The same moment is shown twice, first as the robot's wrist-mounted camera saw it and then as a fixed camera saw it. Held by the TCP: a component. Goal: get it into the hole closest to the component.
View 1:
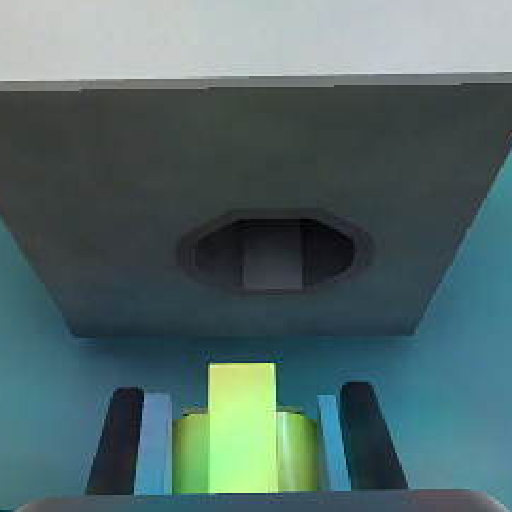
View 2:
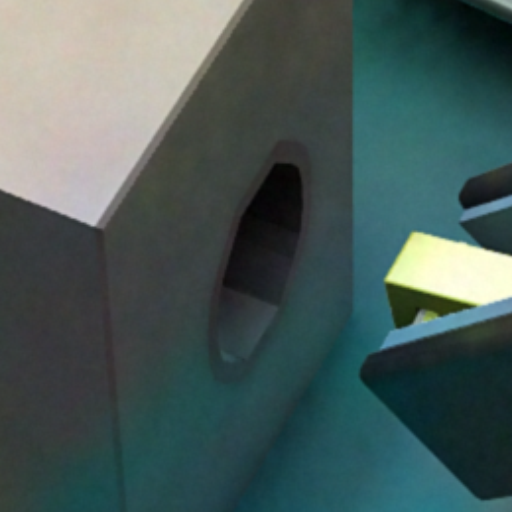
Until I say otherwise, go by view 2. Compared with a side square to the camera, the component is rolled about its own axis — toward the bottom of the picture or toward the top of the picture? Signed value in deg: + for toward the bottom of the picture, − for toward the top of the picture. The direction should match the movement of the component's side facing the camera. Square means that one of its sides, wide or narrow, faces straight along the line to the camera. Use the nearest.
-35
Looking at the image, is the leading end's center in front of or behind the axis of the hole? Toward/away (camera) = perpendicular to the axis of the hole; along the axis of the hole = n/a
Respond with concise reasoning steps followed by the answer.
View 2: leading end at (413, 325), hole at (260, 263)
View 1: leading end at (243, 402), hole at (274, 256)
Let g be the gap along the axis, d the offset away from view 2's camera, and s the offset downward in view 2
s ≈ 0.2 mm
In view 2 it looks 19.1 mm out along the axis: 0.96 g + 0.28 d = 19.1
In view 1 it looks -4.2 mm across the axis (right is positive): 0.53 d - 0.85 s = -4.2
Solving: g = 22.1 mm, d = -7.6 mm
So: In front
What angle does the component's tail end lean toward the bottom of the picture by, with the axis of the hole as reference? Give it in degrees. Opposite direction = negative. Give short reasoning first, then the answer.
Leading end at (413, 325)
10 mm back along its center line: (491, 346)
If it were straight, that would be at (491, 356)
The difference has a component of 9.1 px toward the top of the picture
At about 8.69 px/mm, that's 9.1 / 8.69 = 1.0 mm
Its tail end leans asin(1.0 / 10) = 6° that way, so its leading end points toward the bottom of the picture
So: -6
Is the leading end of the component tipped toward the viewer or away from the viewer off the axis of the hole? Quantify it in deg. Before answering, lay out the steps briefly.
If it were straight, the component would be seen about 76° from end-on
It's seen about 68° from end-on
Its tail end leans 76 - 68 = 8° toward the viewer, so its leading end points away from the viewer
So: 8 degrees away
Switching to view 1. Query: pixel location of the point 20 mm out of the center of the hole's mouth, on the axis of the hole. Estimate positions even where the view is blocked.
(275, 396)
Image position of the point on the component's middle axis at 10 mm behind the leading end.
(244, 476)
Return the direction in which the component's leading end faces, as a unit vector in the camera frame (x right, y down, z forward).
[0.00, -0.91, 0.42]
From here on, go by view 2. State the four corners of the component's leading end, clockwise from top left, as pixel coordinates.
(411, 229), (443, 368), (415, 418), (381, 279)
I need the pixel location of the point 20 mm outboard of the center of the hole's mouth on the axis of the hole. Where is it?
(412, 322)
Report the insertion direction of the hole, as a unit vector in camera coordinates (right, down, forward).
[-0.89, -0.35, 0.29]
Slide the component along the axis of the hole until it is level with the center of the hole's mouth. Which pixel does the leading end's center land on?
(242, 258)
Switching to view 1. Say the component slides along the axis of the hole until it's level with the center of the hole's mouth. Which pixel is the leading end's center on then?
(242, 241)
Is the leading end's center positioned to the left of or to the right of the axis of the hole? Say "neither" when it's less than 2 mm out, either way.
Left
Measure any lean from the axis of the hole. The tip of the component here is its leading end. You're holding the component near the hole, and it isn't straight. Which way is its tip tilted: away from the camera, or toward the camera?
away
